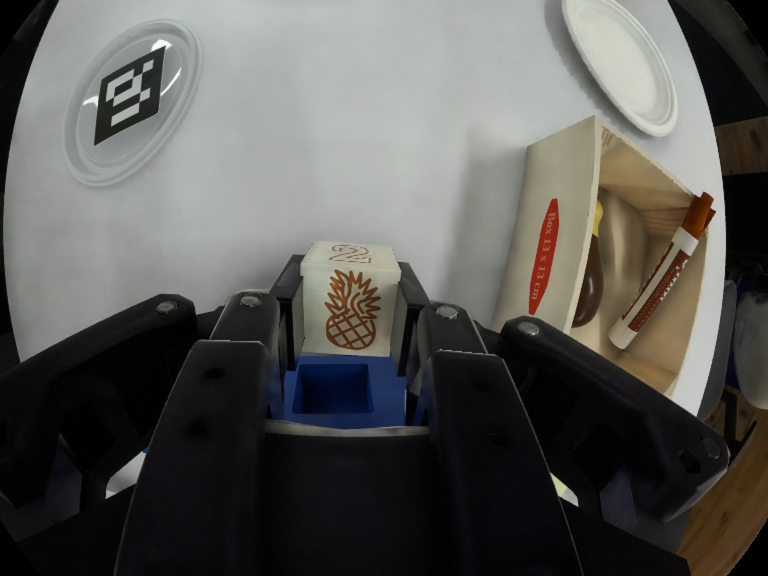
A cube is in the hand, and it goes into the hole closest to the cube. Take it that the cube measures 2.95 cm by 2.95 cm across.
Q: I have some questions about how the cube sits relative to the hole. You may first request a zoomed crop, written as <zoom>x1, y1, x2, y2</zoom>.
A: <zoom>220, 210, 490, 480</zoom>
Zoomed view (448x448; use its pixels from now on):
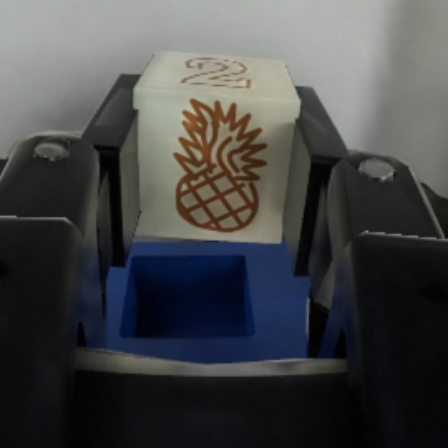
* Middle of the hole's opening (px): [187, 293]
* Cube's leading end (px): [209, 203]
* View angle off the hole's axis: 49°
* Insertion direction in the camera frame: [-0.04, 0.92, 0.39]
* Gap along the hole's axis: 25.4 mm
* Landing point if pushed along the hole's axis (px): [211, 291]
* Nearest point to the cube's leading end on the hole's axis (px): [182, 205]
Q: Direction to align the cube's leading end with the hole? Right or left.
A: Left
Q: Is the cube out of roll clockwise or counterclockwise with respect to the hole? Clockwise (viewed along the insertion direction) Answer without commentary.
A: Clockwise
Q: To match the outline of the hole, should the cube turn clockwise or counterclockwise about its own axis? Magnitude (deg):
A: Counterclockwise, 3°
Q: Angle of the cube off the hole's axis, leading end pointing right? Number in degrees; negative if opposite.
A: -4
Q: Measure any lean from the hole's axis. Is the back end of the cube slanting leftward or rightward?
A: It slants rightward.
